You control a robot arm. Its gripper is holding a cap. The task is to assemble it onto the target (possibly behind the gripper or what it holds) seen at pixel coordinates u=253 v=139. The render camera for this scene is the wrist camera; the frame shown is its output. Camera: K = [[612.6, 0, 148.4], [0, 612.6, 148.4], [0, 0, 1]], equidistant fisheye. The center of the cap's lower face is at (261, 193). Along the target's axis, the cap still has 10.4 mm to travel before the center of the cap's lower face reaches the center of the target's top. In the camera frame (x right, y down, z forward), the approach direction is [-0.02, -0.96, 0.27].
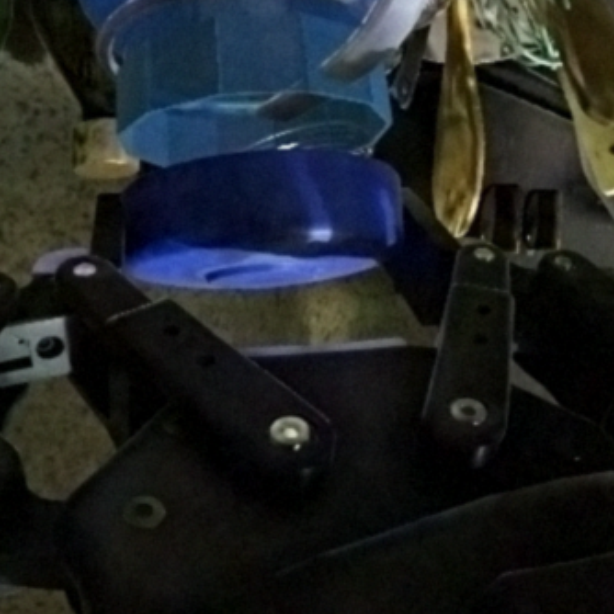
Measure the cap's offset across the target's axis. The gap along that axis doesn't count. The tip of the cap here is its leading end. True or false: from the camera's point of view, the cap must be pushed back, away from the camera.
False

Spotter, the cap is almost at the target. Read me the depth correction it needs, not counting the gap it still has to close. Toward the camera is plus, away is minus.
+15.0 mm

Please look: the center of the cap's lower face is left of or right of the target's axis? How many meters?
Right, 0.0010 m

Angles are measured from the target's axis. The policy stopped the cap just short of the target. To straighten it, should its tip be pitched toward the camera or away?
Its tip should be pitched toward the camera.
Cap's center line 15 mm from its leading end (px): (264, 249)
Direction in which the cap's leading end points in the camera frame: [0.00, -0.94, 0.35]
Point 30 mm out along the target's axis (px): (261, 263)
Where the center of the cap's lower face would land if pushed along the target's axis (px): (258, 155)
